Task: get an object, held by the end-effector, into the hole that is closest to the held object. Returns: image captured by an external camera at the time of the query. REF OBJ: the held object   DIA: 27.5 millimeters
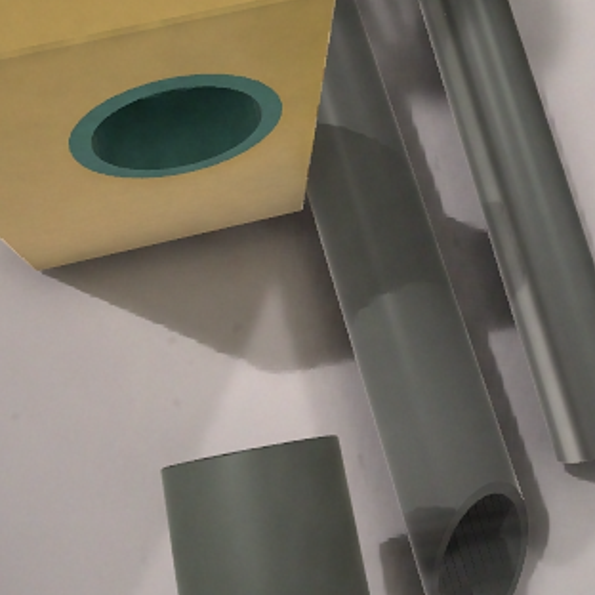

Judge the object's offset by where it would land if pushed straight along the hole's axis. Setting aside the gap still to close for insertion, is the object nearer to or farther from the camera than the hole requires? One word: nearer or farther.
nearer

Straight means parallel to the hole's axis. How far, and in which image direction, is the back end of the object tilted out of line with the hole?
3° to the left
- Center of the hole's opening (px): (178, 132)
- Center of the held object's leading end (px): (249, 451)
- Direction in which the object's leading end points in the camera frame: [-0.18, -0.95, 0.26]
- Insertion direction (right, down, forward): [-0.24, -0.94, 0.25]
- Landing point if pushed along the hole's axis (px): (171, 113)
